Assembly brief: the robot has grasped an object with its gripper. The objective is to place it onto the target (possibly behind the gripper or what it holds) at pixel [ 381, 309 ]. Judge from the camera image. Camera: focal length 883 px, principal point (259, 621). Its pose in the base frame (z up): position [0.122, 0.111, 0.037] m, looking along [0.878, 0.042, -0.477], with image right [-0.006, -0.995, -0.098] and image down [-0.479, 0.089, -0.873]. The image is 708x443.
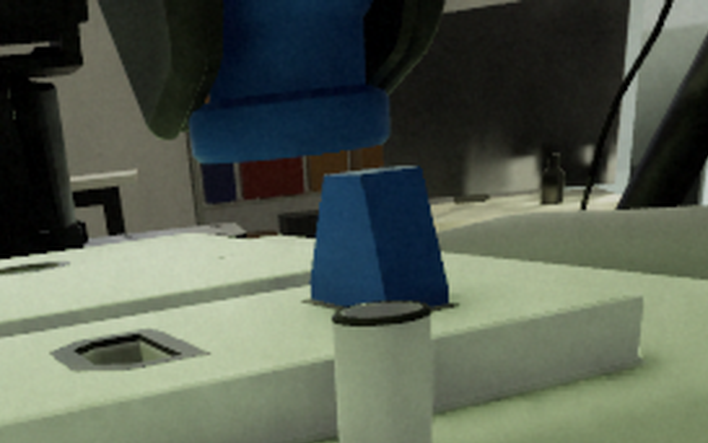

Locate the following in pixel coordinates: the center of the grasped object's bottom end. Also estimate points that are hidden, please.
(291, 152)
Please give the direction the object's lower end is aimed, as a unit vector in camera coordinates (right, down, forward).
[0.10, 0.86, 0.50]
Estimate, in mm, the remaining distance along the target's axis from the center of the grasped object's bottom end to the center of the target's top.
12.4 mm
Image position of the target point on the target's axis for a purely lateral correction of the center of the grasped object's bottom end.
(375, 142)
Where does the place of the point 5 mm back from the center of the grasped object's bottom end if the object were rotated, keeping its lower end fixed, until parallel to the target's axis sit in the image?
(285, 74)
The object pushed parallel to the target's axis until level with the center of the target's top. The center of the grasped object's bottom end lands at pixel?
(303, 323)
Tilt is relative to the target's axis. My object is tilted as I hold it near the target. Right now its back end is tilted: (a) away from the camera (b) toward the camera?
b
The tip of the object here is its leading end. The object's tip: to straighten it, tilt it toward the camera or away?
Toward, by 1.7°.
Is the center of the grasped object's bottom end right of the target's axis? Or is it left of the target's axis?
left
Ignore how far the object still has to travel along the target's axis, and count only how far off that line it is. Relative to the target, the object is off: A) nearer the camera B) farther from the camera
A
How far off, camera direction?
3.4 mm too close to the camera.
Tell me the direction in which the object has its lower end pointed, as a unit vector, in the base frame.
[0.03, 0.00, -1.00]
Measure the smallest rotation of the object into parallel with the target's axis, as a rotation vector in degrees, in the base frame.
[0, 2, 0]
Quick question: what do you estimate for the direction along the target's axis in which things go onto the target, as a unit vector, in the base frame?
[0.00, 0.00, -1.00]
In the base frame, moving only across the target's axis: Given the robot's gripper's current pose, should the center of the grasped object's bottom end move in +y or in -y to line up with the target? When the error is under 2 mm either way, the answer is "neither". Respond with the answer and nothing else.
-y
